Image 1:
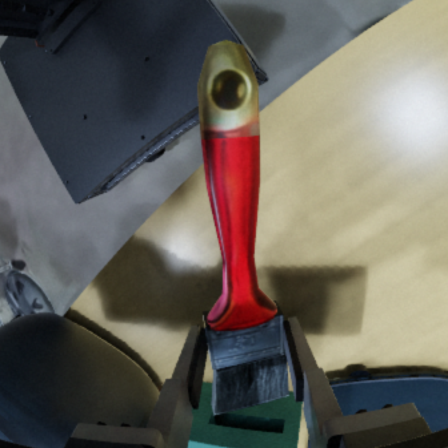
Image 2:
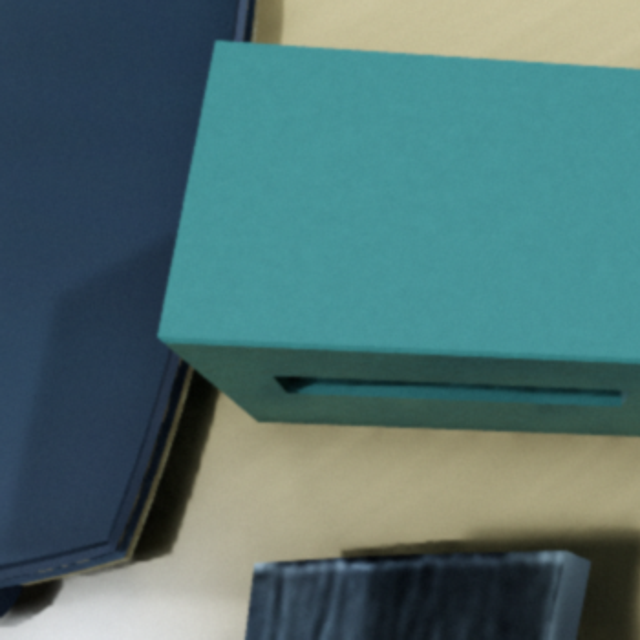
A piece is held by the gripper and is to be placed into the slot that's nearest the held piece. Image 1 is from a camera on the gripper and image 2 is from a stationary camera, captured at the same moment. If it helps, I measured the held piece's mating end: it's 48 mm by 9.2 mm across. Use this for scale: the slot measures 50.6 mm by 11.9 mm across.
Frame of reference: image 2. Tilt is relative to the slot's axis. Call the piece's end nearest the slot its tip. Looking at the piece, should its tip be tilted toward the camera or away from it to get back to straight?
toward

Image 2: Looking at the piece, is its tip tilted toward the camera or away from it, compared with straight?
away

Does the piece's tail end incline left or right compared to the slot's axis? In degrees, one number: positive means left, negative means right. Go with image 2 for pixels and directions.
1

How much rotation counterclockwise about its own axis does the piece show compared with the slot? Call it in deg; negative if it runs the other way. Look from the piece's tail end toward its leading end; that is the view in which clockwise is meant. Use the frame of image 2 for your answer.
27

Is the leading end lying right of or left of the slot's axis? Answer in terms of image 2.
Left

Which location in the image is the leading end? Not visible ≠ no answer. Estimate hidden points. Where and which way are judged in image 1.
(250, 400)

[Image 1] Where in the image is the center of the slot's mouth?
(246, 422)

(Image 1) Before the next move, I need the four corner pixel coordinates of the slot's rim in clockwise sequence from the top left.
(212, 410), (285, 419), (282, 433), (208, 423)

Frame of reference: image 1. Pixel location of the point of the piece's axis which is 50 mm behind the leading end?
(245, 345)

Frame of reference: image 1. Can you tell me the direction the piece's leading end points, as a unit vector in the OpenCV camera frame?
[0.09, 0.84, 0.53]

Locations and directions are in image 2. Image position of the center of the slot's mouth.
(455, 391)

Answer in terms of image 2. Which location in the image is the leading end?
(417, 559)

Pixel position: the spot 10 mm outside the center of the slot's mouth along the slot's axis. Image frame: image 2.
(450, 461)

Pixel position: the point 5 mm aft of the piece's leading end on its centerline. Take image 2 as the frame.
(413, 598)

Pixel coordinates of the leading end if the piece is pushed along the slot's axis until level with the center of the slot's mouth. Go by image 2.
(431, 392)

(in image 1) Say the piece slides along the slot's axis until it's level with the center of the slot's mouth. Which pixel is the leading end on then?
(251, 422)

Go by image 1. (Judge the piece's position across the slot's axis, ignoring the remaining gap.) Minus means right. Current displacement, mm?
-3.6 mm

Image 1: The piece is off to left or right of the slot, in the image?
Right

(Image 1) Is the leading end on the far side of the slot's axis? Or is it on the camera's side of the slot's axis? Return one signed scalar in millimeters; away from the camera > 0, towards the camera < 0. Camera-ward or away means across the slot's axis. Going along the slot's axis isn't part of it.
-0.1
